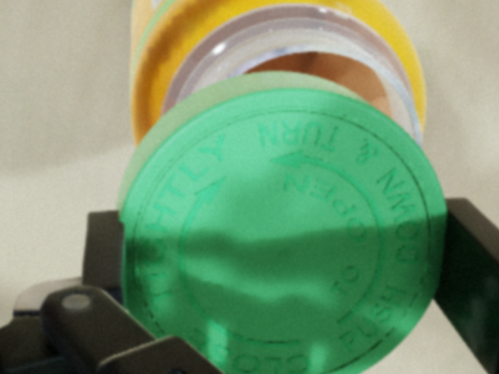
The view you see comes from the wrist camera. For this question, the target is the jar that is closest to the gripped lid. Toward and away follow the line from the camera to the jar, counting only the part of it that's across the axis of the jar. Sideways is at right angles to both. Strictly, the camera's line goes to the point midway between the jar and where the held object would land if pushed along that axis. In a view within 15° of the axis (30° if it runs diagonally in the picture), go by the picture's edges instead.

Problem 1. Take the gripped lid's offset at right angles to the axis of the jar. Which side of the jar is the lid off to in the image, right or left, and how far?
Left, 13.4 mm
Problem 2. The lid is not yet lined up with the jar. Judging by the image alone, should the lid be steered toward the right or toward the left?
Toward the right
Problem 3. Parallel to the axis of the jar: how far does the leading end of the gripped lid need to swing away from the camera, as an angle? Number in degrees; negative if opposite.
-6
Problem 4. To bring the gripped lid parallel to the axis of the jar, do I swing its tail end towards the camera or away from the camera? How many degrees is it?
Away, 6 deg
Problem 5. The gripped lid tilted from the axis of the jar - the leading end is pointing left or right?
Left
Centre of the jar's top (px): [302, 163]
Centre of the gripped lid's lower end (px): [266, 222]
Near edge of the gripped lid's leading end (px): [207, 86]
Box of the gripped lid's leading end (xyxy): [115, 71, 417, 355]
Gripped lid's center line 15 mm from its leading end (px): [279, 247]
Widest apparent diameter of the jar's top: 242 px
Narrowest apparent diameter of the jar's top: 216 px
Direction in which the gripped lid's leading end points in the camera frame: [-0.02, -0.32, 0.95]
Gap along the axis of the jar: 25.4 mm
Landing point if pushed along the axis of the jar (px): [252, 178]
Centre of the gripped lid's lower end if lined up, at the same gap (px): [324, 206]
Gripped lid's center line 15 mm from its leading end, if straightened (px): [277, 255]
